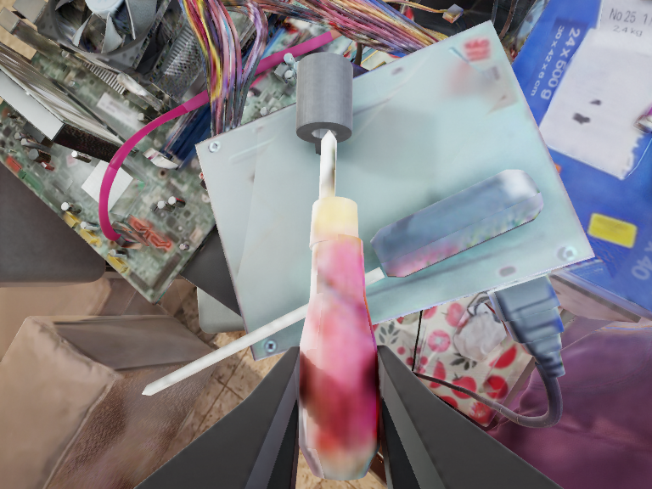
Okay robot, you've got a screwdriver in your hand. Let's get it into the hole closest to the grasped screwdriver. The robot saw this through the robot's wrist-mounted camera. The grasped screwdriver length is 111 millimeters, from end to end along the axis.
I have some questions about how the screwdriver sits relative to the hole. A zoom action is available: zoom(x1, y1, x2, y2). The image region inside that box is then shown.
zoom(260, 80, 390, 210)
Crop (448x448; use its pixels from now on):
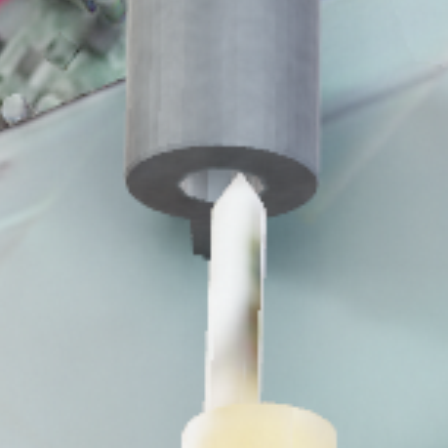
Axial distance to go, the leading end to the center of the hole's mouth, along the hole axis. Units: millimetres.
2.1 mm
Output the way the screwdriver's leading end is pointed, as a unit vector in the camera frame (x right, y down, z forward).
[0.03, -0.94, 0.34]
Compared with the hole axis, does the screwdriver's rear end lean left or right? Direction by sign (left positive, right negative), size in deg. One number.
1
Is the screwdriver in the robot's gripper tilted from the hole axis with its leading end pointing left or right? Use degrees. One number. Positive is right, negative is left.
1
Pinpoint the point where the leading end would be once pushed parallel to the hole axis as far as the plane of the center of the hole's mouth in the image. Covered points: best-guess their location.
(240, 152)
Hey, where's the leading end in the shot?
(240, 171)
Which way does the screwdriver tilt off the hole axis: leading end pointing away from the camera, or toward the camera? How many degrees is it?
14° away
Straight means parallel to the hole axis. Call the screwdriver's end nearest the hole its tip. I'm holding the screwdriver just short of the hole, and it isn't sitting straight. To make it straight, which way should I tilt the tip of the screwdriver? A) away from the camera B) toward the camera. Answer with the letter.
B
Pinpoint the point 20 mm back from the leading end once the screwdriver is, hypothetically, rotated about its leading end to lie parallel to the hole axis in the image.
(238, 355)
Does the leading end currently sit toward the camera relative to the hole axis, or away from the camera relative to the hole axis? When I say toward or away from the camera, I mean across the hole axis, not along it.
Toward
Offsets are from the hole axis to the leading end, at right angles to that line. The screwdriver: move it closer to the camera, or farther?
Farther
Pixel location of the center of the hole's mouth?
(221, 186)
